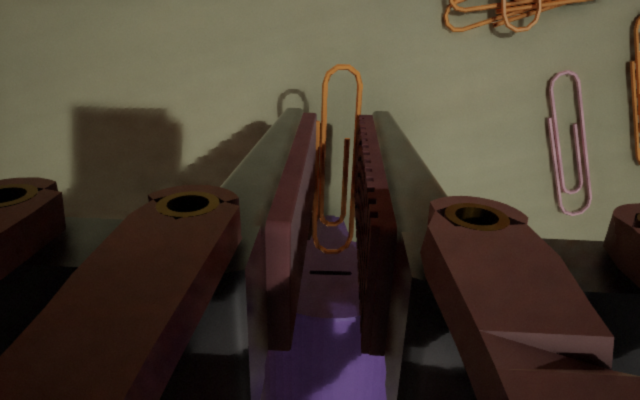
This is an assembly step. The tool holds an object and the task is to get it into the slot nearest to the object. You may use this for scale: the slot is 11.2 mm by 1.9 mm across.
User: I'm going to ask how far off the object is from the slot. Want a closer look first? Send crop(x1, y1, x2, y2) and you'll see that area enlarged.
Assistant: crop(240, 140, 430, 330)
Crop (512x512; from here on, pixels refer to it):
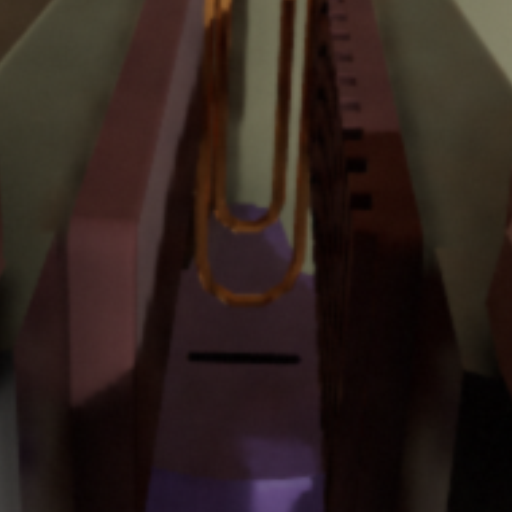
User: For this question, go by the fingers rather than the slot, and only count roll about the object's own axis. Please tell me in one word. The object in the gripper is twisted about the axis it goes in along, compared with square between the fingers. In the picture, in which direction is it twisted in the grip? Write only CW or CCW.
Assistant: CCW
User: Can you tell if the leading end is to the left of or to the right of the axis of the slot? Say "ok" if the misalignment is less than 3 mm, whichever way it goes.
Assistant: ok
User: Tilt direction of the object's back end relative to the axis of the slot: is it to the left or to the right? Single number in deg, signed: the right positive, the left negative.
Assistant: 1
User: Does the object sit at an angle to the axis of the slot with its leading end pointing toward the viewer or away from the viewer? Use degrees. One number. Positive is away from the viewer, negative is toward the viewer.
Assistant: 2
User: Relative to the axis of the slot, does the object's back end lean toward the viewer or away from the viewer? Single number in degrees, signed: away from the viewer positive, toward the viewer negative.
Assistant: -2
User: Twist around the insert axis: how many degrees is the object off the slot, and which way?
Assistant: 4°, counterclockwise
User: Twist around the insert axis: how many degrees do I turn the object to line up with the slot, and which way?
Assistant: 4°, clockwise
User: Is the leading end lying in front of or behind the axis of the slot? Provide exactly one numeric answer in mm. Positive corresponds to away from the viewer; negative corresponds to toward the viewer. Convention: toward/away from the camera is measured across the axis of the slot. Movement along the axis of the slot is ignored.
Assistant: 0.2
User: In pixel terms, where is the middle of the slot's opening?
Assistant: (243, 358)
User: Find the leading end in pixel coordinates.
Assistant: (247, 306)
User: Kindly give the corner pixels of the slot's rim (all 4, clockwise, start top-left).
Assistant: (186, 351), (301, 354), (302, 364), (185, 361)
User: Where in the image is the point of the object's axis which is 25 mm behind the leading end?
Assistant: (258, 57)
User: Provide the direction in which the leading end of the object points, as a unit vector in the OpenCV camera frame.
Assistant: [-0.03, 0.91, 0.41]
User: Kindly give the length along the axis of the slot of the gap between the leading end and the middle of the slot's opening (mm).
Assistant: 5.6 mm
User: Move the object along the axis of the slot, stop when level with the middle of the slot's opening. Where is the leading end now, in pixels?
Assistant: (246, 357)
